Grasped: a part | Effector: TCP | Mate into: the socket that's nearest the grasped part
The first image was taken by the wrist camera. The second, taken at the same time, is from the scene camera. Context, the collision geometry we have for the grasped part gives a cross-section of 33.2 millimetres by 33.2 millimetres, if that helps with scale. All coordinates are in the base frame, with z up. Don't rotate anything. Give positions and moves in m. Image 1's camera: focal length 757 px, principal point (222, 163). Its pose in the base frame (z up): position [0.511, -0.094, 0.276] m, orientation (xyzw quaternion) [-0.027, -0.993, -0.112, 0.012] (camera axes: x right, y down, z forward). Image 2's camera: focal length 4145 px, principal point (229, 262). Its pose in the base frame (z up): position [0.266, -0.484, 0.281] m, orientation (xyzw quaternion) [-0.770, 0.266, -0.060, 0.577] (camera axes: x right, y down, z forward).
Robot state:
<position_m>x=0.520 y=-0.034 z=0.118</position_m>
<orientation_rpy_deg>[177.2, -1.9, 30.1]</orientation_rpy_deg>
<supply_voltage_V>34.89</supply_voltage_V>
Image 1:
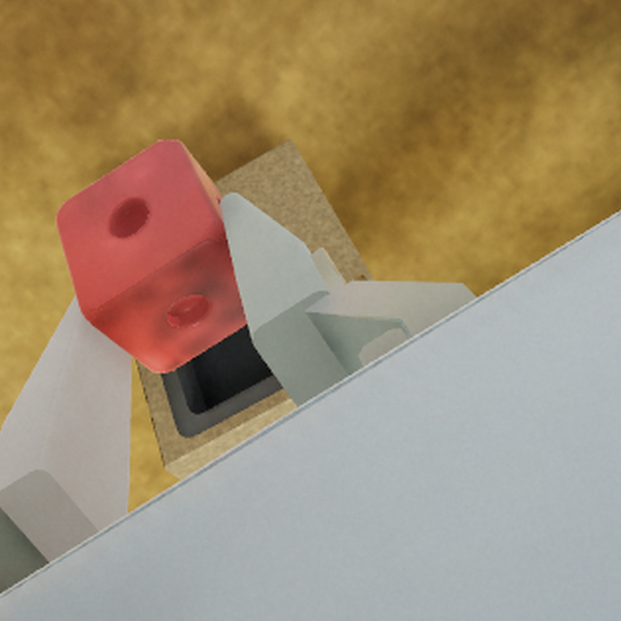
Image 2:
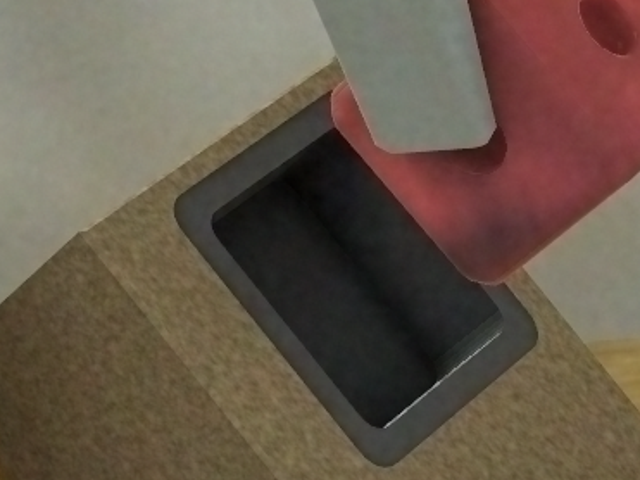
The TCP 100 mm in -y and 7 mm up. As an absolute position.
x=0.520 y=-0.134 z=0.125

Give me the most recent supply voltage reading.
34.89 V

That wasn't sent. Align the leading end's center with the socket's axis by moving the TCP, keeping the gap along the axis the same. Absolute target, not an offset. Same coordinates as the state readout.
x=0.522 y=-0.036 z=0.114
